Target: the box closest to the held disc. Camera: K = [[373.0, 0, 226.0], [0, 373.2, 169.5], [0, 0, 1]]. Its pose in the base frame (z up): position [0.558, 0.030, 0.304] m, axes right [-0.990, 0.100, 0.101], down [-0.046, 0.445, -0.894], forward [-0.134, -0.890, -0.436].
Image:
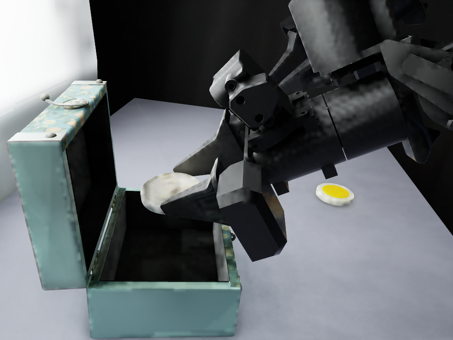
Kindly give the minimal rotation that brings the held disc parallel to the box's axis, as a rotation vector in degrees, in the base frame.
[5, -6, 0]

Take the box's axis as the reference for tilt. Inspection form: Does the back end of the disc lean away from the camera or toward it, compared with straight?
The back end leans 5° toward the camera.

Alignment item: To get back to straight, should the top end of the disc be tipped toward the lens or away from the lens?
The top end should be tipped 5° away from the lens.

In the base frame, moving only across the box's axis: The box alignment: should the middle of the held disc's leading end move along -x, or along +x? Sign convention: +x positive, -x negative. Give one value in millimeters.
1

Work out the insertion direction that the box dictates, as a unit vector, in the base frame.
[0.00, 0.00, -1.00]

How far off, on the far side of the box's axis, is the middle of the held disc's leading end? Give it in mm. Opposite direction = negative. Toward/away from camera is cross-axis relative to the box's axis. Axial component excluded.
1

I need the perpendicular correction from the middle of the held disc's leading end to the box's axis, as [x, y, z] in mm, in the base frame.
[1.2, 1.5, 0.0]

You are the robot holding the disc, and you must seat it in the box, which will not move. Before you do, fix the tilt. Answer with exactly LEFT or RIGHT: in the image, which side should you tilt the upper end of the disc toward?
RIGHT

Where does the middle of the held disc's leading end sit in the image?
[172, 196]

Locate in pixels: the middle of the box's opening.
[169, 228]

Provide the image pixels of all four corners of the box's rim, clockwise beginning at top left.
[125, 190], [216, 194], [229, 281], [99, 280]

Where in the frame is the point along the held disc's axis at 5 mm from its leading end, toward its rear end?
[171, 191]

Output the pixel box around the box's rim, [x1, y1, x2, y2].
[99, 190, 229, 281]

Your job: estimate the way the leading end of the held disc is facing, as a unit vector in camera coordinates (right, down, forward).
[0.00, 0.85, 0.53]

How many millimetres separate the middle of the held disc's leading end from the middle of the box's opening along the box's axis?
36 mm

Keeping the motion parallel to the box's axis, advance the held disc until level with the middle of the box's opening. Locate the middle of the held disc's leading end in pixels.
[170, 228]
